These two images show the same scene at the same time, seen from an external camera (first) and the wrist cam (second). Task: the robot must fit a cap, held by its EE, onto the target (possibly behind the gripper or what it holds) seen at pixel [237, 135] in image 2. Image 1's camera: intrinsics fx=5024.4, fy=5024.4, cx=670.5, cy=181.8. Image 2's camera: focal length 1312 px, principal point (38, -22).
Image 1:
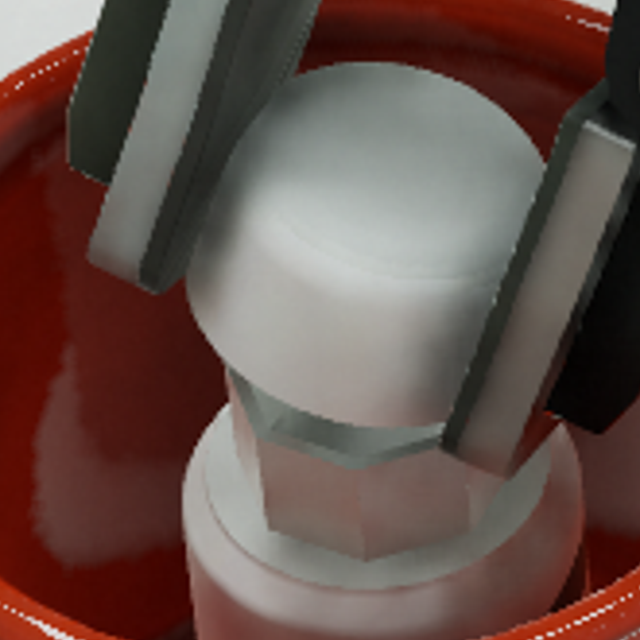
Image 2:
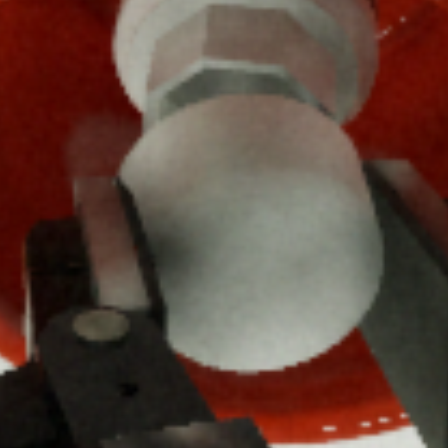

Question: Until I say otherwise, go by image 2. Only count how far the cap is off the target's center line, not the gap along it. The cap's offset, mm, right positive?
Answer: 0.8 mm
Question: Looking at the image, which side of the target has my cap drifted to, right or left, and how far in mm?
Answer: Right, 0.8 mm
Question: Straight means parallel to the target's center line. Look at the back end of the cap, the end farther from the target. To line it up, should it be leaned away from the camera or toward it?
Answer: Away
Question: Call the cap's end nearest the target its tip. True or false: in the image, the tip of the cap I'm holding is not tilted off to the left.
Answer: False
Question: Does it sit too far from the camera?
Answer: Yes.
